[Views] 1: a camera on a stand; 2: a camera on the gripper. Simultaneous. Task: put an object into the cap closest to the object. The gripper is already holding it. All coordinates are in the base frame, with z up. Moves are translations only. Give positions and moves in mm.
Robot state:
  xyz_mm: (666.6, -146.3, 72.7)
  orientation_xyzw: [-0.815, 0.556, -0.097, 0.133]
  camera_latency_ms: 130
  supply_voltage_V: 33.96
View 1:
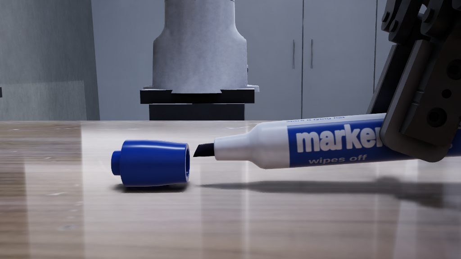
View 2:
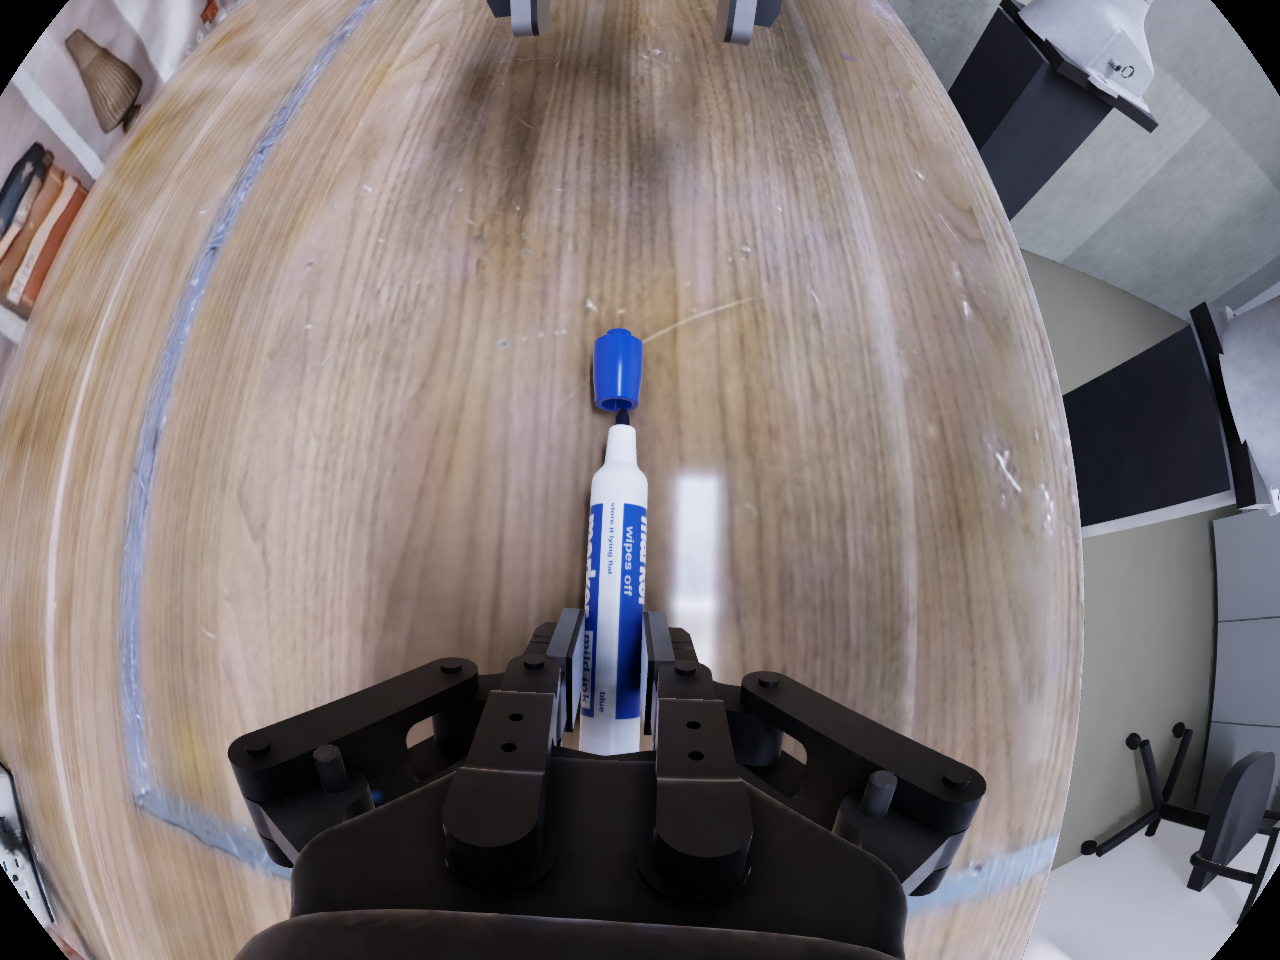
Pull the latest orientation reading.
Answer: [-0.815, 0.556, -0.097, 0.133]
